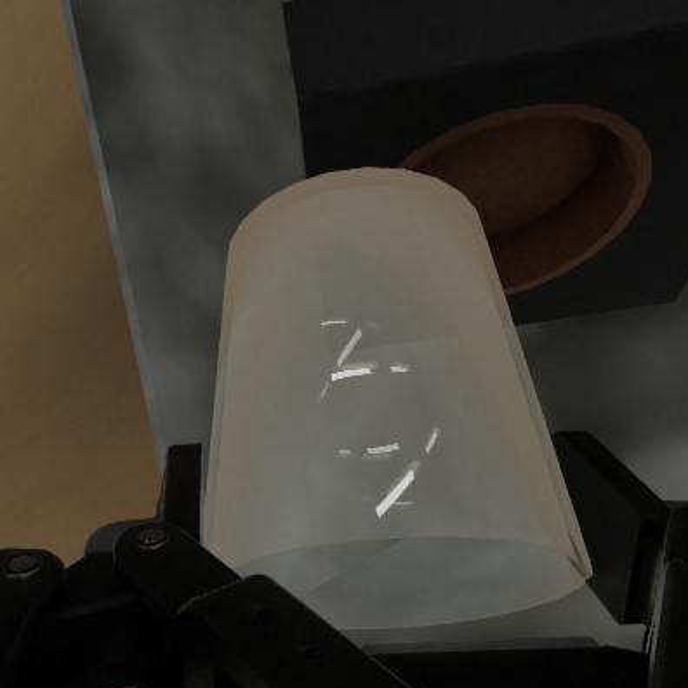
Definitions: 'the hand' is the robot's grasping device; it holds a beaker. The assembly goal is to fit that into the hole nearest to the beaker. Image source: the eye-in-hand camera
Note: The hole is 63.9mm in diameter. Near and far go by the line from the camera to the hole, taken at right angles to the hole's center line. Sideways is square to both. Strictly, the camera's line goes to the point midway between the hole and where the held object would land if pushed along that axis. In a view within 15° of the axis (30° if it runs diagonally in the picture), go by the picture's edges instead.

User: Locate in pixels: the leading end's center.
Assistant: [352, 258]
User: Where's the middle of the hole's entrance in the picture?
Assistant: [497, 219]
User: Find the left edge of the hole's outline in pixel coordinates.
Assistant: [370, 255]
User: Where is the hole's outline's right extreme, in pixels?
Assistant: [637, 179]
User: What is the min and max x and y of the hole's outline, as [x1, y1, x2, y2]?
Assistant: [368, 116, 636, 296]
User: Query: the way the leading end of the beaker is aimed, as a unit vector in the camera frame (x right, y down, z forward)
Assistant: [-0.01, -0.90, 0.44]
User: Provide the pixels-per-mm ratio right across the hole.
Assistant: 4.3
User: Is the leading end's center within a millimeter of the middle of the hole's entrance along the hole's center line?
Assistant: No
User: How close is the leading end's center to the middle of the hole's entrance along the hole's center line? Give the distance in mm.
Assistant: 11.8 mm
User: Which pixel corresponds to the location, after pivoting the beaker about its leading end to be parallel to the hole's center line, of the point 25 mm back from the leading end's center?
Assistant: [368, 346]
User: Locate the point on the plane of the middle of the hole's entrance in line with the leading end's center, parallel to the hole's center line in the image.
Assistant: [345, 220]
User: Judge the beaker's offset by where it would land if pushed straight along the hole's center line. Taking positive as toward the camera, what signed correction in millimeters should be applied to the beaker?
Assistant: -16.4 mm
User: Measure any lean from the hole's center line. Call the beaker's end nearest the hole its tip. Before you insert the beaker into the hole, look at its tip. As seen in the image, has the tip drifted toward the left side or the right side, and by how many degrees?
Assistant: The right side, 4 degrees
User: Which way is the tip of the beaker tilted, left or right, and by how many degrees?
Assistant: Right, 4 degrees
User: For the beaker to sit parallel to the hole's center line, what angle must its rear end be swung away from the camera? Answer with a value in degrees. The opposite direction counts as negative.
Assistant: 0
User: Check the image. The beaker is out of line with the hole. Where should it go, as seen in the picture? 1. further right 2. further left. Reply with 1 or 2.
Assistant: 1
